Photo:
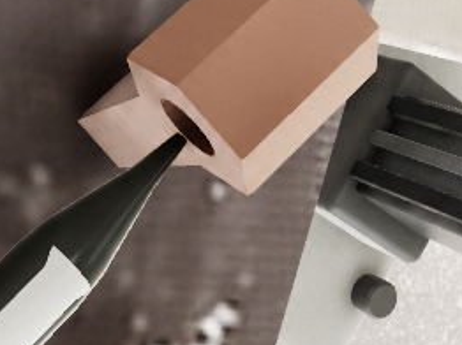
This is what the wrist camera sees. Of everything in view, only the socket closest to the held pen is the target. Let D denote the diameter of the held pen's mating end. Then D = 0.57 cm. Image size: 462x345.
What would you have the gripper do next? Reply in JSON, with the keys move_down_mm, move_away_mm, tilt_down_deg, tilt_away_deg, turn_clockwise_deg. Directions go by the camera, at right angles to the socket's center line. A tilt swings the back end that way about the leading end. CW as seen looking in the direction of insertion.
{"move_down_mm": -0.4, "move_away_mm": -1.9, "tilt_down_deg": -2, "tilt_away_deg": 5, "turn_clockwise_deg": 0}
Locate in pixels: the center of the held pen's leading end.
(181, 137)
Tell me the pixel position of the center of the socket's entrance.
(187, 127)
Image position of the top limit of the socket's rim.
(160, 98)
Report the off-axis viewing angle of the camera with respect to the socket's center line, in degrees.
77
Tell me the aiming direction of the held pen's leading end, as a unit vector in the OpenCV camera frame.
[0.67, -0.64, 0.37]
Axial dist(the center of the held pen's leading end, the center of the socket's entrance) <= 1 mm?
yes
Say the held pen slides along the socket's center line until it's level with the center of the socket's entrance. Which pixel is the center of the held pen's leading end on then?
(186, 132)
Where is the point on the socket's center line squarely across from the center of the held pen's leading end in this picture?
(182, 132)
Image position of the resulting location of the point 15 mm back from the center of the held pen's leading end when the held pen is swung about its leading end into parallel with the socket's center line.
(76, 236)
